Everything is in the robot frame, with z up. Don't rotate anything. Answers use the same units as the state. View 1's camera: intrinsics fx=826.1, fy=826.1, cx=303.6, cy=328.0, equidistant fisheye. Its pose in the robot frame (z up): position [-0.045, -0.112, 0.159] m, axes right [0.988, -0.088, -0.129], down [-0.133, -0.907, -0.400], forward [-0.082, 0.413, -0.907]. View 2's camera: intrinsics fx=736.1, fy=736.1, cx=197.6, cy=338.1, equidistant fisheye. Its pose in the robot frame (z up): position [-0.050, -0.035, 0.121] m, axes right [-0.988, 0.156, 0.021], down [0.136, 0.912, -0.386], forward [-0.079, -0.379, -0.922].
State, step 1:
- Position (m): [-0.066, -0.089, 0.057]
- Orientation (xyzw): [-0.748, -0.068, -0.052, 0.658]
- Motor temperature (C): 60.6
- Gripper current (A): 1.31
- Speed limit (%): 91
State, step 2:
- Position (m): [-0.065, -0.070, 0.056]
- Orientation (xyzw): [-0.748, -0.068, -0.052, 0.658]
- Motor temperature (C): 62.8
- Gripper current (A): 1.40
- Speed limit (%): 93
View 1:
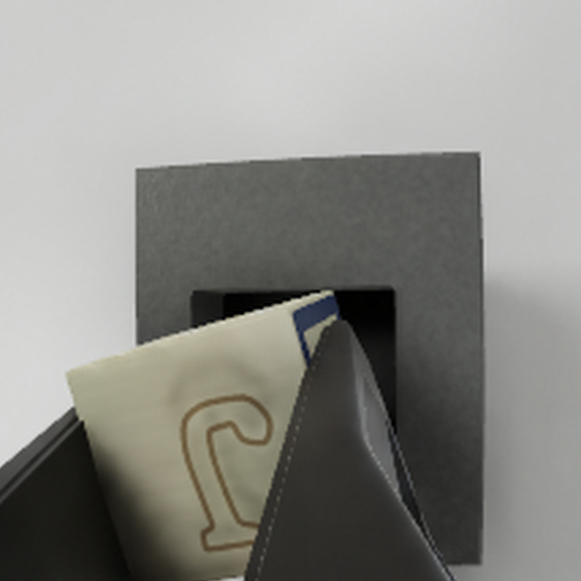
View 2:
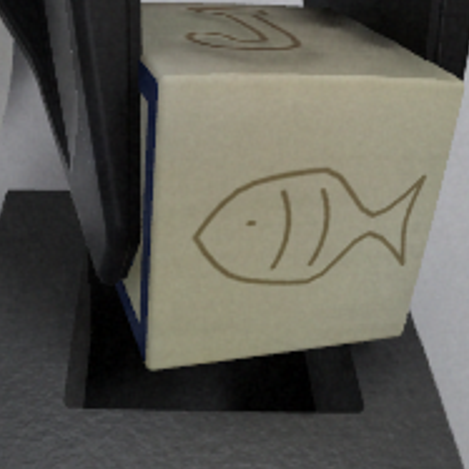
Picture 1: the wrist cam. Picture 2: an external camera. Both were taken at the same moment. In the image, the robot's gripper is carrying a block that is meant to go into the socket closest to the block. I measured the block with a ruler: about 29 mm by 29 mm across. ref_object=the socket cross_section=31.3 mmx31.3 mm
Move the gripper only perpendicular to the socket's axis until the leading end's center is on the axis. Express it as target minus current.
[0.003, 0.002, 0.001]
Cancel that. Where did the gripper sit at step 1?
[-0.066, -0.089, 0.057]
